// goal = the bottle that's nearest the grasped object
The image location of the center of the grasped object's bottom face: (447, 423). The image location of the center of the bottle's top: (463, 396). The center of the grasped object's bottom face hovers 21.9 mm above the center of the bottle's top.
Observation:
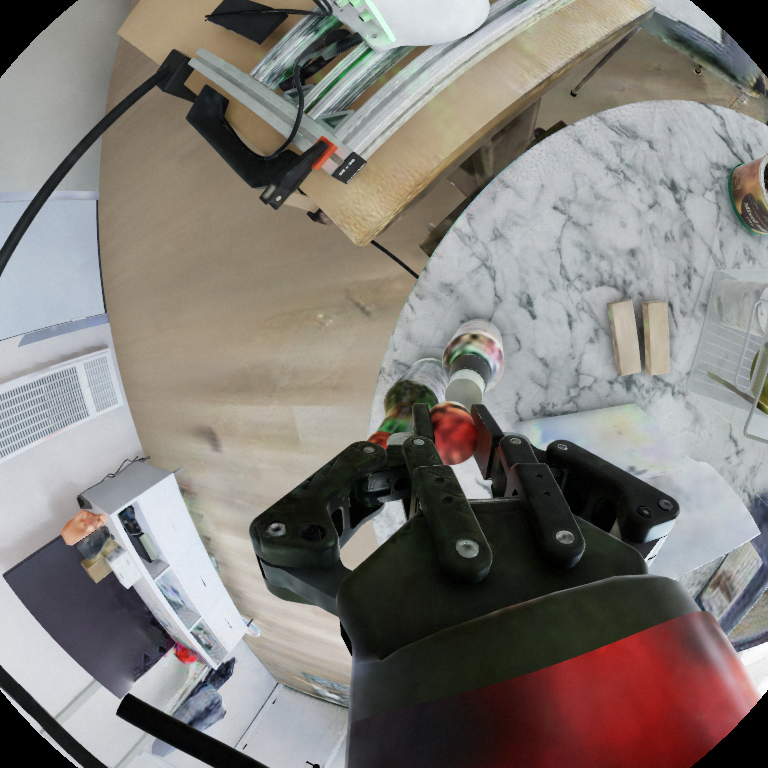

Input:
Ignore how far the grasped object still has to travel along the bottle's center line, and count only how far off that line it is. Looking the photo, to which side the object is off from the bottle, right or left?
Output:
Left

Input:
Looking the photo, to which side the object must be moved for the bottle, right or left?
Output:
Right

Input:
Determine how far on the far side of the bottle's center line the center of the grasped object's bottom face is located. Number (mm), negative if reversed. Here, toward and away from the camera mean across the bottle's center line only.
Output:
8

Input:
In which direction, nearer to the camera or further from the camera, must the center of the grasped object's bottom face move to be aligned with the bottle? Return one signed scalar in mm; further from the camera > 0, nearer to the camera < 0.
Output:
-8

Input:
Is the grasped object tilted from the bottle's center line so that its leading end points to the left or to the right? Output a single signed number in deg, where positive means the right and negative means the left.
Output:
-17

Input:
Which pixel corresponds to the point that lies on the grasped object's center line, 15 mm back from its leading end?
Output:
(452, 437)

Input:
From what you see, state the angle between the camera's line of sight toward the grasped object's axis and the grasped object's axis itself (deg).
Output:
27°

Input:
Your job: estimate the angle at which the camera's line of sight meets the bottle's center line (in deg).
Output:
20°

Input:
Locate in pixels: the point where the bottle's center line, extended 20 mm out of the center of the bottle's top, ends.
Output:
(459, 409)

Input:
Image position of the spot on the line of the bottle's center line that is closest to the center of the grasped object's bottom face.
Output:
(459, 411)

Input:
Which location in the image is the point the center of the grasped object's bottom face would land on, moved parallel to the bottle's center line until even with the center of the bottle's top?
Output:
(453, 408)
